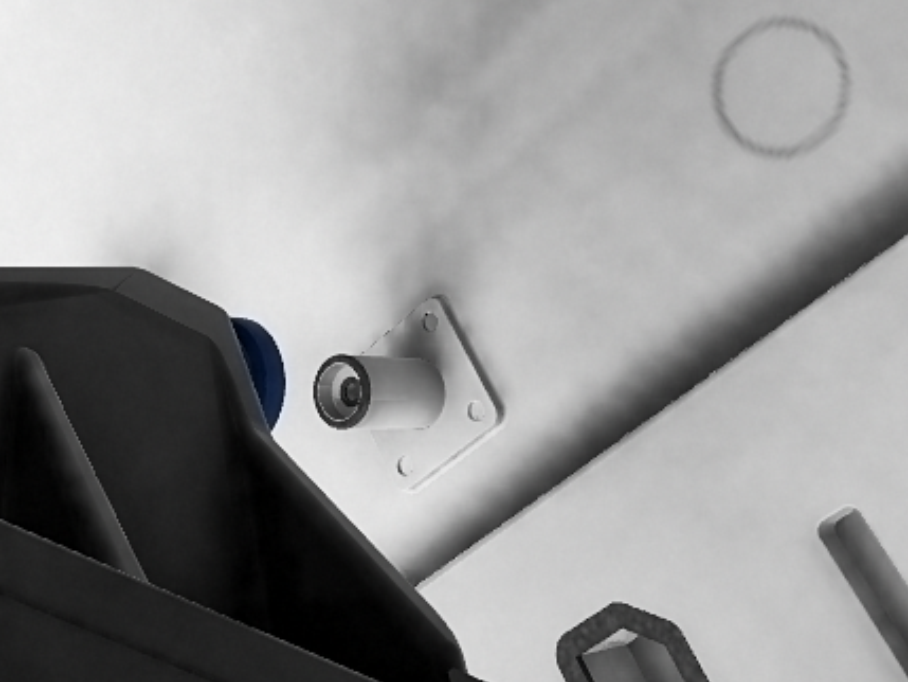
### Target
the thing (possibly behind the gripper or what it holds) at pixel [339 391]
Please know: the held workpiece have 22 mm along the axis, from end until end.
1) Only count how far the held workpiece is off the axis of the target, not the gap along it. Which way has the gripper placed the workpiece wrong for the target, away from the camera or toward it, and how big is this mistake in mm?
Away from the camera, 4.6 mm.
